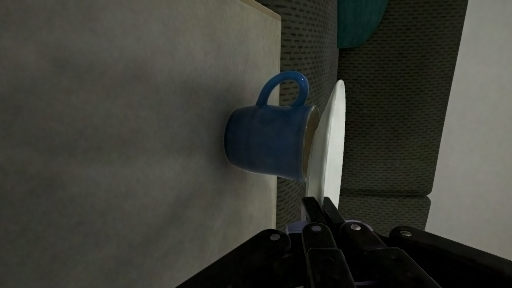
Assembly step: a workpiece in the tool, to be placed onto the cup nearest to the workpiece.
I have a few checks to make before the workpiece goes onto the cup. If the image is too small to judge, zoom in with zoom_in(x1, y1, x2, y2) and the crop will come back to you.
zoom_in(200, 0, 470, 270)
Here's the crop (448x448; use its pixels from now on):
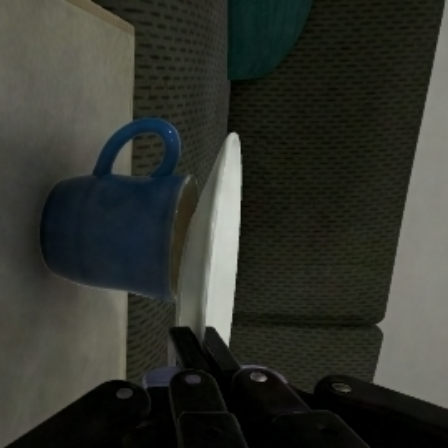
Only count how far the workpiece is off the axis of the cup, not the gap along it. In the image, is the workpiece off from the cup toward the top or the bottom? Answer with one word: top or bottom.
bottom
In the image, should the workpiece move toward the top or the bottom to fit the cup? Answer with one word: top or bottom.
top
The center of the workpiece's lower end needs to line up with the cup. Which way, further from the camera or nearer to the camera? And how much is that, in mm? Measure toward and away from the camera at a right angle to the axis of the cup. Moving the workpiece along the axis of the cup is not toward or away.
Unclear from this view: probably between 8.0 mm nearer and 10.0 mm further. I'd look again from closer, or from another side.
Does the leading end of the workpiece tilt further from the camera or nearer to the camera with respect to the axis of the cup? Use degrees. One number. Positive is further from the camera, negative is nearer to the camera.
-1
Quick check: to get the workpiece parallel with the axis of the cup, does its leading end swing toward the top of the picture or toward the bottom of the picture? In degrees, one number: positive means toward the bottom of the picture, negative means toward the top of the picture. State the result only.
-1
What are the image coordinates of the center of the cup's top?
(186, 239)
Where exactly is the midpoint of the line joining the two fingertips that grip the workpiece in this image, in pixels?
(190, 352)
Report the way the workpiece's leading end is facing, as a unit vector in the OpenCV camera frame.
[-0.93, -0.08, 0.35]
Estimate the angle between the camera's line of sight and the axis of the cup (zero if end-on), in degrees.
80
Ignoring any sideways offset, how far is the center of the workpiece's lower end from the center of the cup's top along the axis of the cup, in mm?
4.9 mm
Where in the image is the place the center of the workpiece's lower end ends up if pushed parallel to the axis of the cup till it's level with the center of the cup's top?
(179, 283)
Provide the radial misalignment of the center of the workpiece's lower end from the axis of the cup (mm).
22.0
